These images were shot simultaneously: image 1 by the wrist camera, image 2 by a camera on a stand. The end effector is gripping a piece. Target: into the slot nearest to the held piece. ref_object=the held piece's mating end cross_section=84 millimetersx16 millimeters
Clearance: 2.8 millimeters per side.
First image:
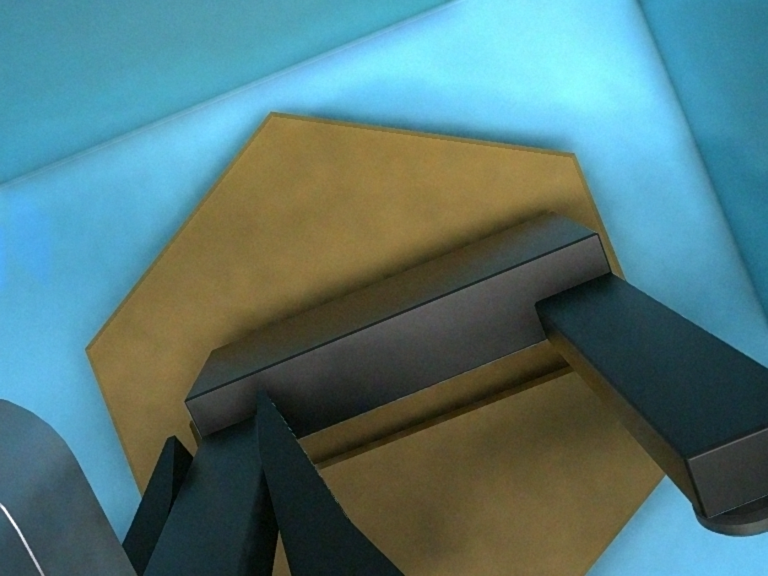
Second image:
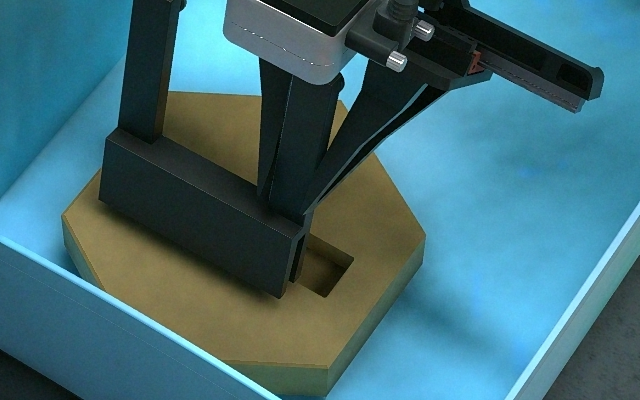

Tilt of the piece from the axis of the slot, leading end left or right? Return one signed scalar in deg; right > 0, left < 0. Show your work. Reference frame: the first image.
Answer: Leading end at x=394, y=312
50 mm back along its center line: x=411, y=381
If it were straight, that would be at x=382, y=318
The difference has a component of 28.2 px right
At about 5.91 px/mm, that's 28.2 / 5.91 = 4.8 mm
Its rear end leans asin(4.8 / 50) = 6° that way, so its leading end points left
Answer: -6
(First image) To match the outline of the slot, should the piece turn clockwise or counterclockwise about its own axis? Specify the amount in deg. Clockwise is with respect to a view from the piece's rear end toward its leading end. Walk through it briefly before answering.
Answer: Across its leading end, its midline runs from x=224, y=381 to x=566, y=242
Matched to the slot, that would run from x=223, y=380 to x=567, y=244
So it's rolled about 1° counterclockwise
Answer: clockwise, 1 degree
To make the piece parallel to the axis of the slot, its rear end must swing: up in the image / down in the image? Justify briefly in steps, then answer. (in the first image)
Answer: Leading end at x=394, y=312
50 mm back along its center line: x=411, y=381
If it were straight, that would be at x=382, y=318
The difference has a component of 64.0 px down in the image
At about 5.91 px/mm, that's 64.0 / 5.91 = 10.8 mm
Its rear end leans asin(10.8 / 50) = 12° that way, so its leading end points up in the image
Answer: up
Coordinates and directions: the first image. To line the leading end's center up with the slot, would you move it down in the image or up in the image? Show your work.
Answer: Leading end at x=394, y=312, slot at x=382, y=395
Gap along the axis ≈ 3.7 mm
Pushed straight in, it lands at x=394, y=312
Its miss has a component of 83.4 px up in the image
Scale that way ≈ 4.32 px/mm
Offset = 83.4 / 4.32 = 19.3 mm
Answer: down
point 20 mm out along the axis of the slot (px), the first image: x=377, y=406
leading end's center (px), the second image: x=198, y=237
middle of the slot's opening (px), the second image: x=243, y=223
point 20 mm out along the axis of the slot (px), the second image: x=243, y=196
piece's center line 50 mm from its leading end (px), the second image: x=213, y=146
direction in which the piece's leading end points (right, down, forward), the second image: [-0.15, 0.69, 0.71]
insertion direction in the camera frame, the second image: [-0.03, 0.54, 0.84]
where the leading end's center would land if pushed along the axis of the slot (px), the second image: x=198, y=242
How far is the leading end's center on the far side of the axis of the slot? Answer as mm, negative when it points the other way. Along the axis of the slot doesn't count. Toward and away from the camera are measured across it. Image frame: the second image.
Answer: -8.4
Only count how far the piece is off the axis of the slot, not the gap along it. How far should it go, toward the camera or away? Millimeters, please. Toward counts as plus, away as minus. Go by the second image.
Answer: -8.4 mm
